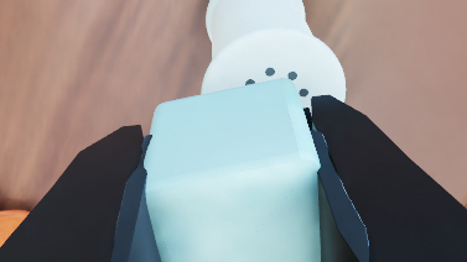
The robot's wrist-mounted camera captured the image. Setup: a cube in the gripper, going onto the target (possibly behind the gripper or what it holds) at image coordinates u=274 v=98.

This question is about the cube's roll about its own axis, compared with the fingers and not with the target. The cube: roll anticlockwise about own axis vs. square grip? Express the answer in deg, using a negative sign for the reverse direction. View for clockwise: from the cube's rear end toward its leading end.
6
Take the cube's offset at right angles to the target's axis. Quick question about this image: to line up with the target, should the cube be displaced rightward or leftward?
It should be displaced rightward.
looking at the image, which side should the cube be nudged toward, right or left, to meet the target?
right
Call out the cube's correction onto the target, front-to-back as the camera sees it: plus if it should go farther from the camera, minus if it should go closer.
-2.4 mm
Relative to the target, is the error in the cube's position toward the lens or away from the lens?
Away from the lens
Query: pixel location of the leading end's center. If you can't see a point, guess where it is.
(237, 143)
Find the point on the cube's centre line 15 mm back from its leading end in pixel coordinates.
(240, 198)
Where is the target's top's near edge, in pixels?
(265, 30)
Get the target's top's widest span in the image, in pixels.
146
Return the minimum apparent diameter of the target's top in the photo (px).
128
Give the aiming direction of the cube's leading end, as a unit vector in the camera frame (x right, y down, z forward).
[-0.06, -0.43, 0.90]
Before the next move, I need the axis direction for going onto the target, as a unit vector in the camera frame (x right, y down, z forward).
[-0.06, -0.41, 0.91]
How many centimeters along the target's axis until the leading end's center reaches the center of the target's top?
1.05 cm
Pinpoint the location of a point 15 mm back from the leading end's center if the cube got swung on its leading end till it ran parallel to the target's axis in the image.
(241, 197)
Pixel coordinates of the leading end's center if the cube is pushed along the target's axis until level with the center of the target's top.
(234, 114)
